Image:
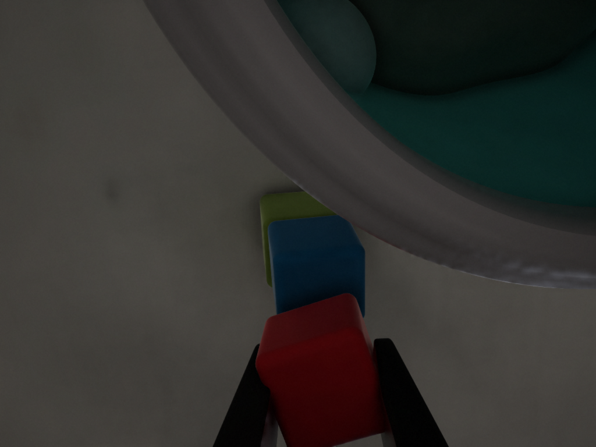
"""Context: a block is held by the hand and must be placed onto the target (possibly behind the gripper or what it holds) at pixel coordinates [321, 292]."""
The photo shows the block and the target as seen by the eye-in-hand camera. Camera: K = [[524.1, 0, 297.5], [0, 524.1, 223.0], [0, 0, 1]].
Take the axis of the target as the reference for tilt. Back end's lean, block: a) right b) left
b
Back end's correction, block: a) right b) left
a
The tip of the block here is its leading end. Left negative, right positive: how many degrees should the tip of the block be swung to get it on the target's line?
-6°
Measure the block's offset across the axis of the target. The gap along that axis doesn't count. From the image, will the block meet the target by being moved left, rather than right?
No
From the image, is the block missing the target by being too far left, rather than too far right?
Yes
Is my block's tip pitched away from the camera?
Yes.
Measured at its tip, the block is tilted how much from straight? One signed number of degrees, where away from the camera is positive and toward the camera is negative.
+14°
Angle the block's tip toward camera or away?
toward
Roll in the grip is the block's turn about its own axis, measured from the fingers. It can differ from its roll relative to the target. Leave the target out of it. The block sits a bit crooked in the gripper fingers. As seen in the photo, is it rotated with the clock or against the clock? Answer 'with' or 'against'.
against
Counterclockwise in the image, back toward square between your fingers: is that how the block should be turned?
No
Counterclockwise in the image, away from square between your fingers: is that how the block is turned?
Yes
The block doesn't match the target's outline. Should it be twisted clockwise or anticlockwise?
clockwise
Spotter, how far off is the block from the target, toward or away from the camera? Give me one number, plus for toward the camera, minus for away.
-7.3 mm
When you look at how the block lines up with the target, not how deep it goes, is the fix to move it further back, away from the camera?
No
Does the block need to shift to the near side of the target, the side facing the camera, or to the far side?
near
